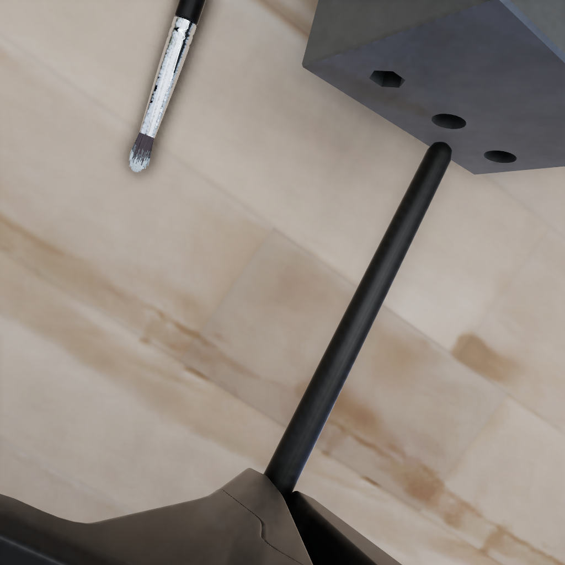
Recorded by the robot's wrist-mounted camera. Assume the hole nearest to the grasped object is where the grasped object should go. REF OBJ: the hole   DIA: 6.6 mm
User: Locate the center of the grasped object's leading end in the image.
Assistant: (444, 144)
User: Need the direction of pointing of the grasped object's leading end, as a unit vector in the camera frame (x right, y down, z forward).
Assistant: [0.45, -0.89, 0.10]
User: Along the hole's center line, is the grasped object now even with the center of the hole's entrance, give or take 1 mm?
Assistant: no
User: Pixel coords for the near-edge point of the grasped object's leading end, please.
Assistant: (445, 139)
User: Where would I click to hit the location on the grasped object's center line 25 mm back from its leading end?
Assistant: (387, 260)
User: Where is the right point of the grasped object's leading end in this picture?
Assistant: (455, 148)
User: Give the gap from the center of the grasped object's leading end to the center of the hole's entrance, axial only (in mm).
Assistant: 4.6
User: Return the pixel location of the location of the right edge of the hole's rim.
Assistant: (466, 124)
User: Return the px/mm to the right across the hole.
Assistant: 5.4
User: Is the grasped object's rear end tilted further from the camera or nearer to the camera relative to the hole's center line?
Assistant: nearer
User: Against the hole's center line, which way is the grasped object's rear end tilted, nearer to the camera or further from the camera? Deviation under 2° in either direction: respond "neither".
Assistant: nearer
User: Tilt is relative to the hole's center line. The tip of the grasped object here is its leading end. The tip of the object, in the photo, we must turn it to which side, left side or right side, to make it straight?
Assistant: left
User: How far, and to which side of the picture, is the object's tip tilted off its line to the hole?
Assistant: 12° to the right
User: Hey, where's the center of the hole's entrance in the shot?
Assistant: (448, 121)
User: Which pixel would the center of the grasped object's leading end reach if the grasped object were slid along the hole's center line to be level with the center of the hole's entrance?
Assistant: (449, 121)
